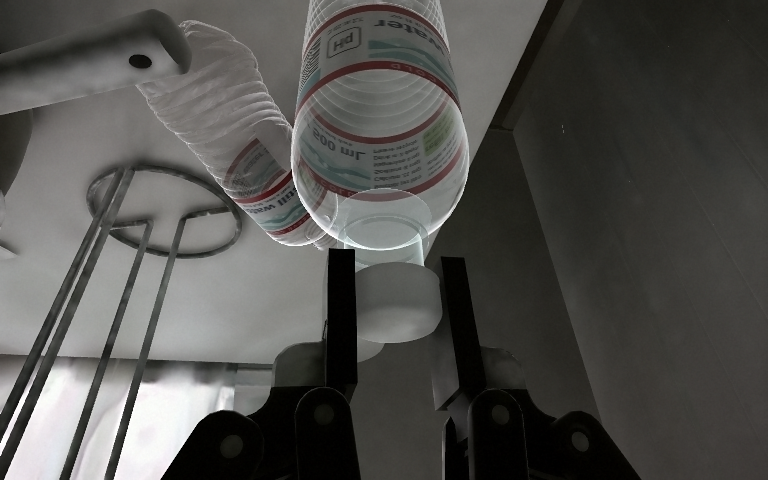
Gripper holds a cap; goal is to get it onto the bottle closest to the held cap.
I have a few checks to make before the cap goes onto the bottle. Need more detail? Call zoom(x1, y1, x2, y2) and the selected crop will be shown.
zoom(280, 180, 500, 400)
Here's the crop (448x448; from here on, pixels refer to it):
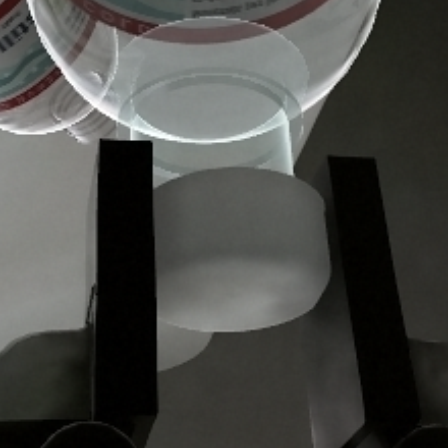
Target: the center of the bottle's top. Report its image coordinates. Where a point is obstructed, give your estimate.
(209, 133)
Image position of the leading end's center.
(229, 221)
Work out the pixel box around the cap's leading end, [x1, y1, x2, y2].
[131, 167, 325, 266]
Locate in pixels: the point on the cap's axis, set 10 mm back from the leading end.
(233, 285)
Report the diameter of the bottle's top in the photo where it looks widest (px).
188 px
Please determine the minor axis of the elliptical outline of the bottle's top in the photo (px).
110 px
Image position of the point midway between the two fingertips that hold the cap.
(225, 179)
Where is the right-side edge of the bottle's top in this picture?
(304, 128)
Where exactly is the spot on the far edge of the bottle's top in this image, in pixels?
(213, 184)
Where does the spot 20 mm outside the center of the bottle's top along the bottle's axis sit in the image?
(215, 250)
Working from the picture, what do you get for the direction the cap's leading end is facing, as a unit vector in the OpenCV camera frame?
[-0.05, -0.80, 0.59]
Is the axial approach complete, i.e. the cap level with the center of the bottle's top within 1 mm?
no
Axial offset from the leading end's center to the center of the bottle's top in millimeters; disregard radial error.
15.2 mm
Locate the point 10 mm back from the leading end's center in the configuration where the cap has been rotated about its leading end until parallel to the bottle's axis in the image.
(232, 285)
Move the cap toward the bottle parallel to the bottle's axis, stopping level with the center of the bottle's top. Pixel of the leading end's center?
(224, 134)
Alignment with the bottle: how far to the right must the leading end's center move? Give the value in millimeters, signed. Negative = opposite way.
-2.2
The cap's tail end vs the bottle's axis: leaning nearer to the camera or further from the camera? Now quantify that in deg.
0°
